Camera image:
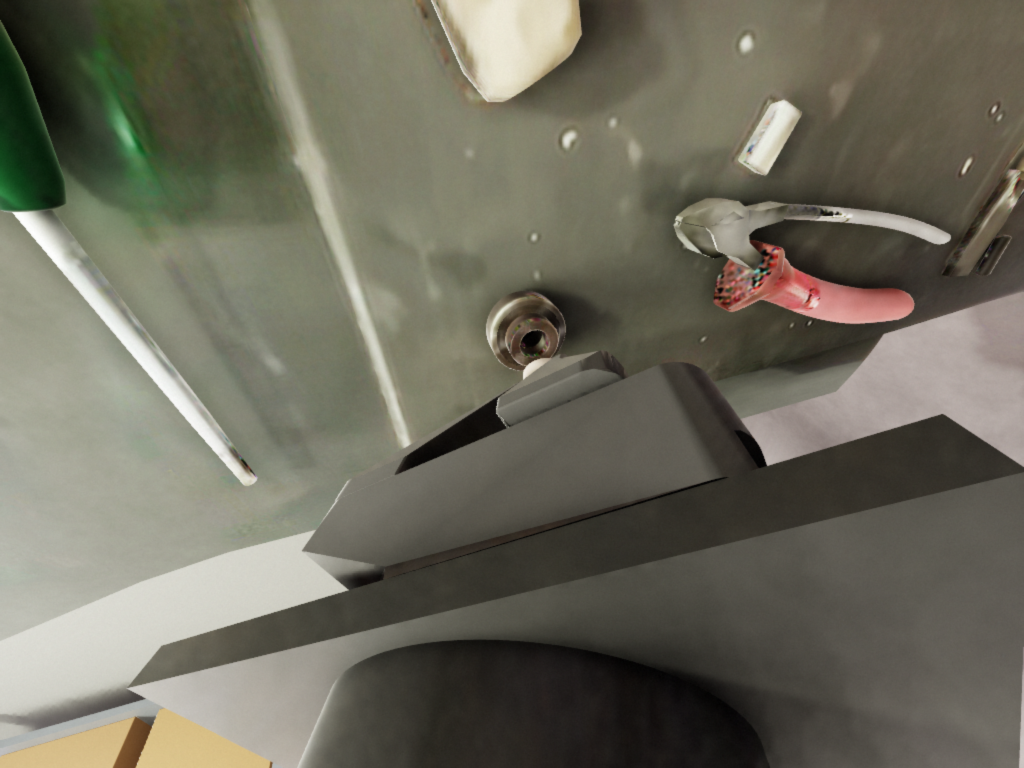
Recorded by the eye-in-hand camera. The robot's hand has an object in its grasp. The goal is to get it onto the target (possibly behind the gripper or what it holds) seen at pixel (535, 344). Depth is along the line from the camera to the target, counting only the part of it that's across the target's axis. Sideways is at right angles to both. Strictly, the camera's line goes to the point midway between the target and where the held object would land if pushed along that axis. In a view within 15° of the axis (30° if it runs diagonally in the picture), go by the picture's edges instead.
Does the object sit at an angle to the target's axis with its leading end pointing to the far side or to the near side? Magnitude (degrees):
near side, 7°
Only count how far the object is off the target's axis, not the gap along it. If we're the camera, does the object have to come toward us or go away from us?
toward us
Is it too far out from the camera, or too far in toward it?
Too far out from the camera, 8.8 mm.
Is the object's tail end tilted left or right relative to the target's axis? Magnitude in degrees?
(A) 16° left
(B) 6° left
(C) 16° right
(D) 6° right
A
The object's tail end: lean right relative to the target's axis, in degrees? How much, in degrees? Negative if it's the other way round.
-16
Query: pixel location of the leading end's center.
[544, 372]
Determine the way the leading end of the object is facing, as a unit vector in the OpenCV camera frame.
[-0.07, -0.73, 0.68]
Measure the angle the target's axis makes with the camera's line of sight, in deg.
32°
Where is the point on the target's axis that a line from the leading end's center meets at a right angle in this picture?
[539, 351]
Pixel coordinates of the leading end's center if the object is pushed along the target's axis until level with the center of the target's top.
[539, 365]
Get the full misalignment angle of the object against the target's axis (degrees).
18°
